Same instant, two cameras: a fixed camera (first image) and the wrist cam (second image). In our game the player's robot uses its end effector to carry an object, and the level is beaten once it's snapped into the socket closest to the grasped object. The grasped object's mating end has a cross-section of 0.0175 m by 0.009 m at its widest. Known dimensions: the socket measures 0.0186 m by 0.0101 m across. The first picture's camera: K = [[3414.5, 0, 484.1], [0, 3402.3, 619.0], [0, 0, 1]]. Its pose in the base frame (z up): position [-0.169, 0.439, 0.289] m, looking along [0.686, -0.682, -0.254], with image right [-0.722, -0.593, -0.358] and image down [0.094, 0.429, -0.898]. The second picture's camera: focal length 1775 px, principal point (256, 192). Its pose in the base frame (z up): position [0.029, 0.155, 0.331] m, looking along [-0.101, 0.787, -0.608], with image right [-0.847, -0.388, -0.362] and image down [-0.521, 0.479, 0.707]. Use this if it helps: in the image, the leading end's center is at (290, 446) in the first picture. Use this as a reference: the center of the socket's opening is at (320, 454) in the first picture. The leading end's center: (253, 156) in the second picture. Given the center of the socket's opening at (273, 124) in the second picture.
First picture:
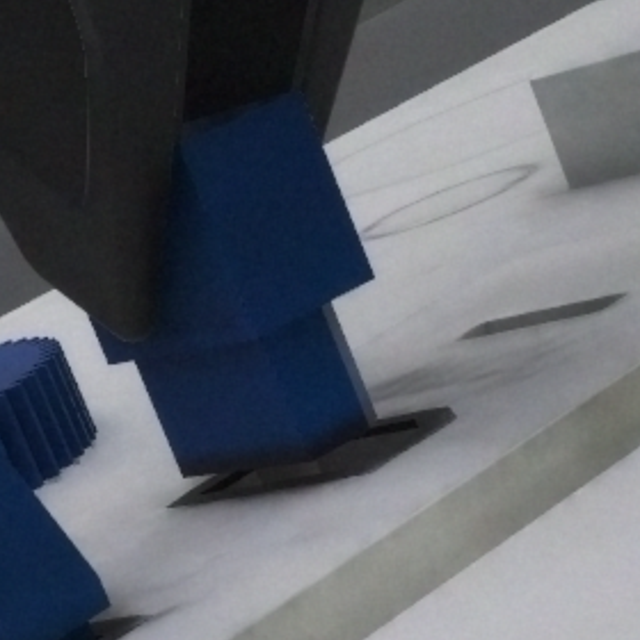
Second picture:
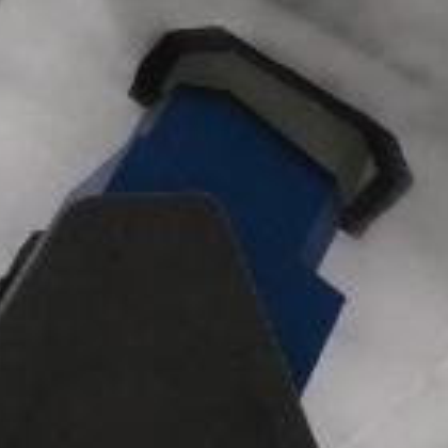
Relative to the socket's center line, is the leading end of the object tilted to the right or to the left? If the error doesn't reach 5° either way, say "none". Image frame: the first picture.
none
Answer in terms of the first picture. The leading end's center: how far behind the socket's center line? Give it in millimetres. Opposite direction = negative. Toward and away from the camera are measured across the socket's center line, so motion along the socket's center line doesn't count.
-1.8
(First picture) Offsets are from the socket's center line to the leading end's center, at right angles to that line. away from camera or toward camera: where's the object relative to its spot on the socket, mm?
toward camera, 1.8 mm
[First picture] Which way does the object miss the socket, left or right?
left
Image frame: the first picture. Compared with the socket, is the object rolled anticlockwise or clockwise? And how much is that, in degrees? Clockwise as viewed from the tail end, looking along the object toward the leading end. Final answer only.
10° clockwise
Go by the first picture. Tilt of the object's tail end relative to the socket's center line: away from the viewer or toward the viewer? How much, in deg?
1° away
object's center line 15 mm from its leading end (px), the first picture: (214, 261)
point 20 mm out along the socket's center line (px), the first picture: (220, 210)
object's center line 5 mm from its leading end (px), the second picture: (230, 199)
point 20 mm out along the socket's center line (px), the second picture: (177, 309)
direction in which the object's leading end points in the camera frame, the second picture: [0.37, -0.69, 0.62]
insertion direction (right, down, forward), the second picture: [0.36, -0.71, 0.61]
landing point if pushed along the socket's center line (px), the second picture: (261, 141)
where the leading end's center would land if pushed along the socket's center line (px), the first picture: (299, 468)
